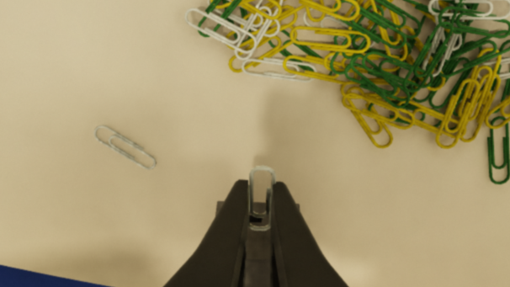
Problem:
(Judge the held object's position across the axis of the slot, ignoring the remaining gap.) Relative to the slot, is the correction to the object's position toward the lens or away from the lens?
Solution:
Away from the lens

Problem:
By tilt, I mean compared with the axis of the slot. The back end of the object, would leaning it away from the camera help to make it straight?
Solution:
Yes

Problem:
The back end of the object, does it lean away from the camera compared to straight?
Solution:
No

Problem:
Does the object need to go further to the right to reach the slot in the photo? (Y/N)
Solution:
N
